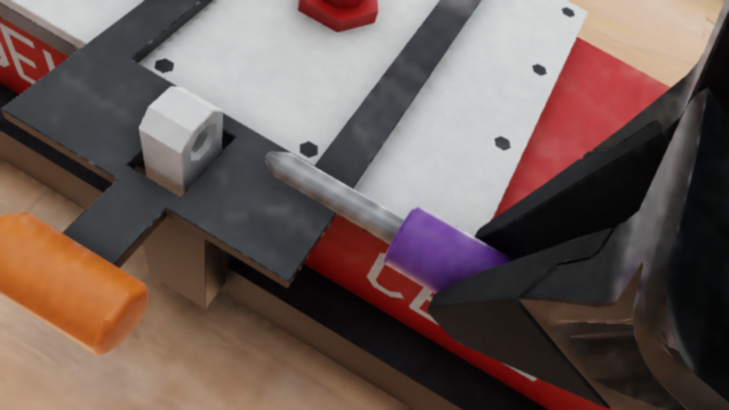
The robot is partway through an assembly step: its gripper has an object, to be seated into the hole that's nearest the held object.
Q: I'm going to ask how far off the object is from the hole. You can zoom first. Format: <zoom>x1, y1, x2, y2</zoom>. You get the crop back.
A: <zoom>130, 0, 400, 270</zoom>
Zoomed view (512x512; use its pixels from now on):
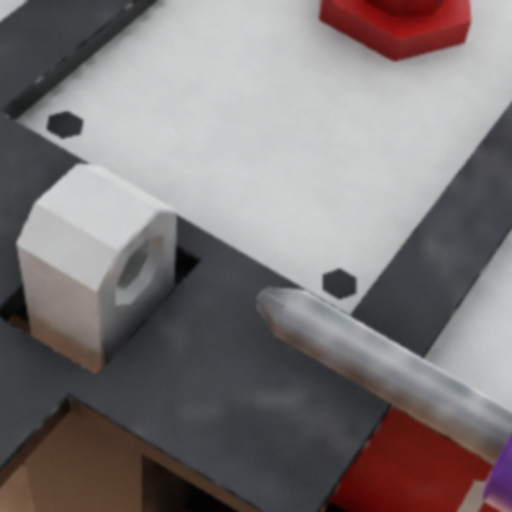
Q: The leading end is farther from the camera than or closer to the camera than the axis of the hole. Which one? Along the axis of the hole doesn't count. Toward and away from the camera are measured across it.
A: closer
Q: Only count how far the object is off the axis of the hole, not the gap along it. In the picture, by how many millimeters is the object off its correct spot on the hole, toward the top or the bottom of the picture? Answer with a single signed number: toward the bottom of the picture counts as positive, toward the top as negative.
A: -4.8 mm
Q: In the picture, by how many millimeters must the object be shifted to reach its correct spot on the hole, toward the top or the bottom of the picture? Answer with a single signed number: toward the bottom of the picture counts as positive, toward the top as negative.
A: +4.8 mm
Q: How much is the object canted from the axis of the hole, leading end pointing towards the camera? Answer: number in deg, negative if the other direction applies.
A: -3
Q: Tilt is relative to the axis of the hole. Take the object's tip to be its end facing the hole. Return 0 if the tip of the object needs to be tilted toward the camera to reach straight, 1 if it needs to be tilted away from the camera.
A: 0
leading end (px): (261, 296)
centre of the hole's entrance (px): (139, 270)
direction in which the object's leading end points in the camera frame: [-0.86, -0.50, 0.12]
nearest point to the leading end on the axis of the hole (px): (252, 336)
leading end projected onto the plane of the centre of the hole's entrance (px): (142, 226)
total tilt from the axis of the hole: 3 degrees
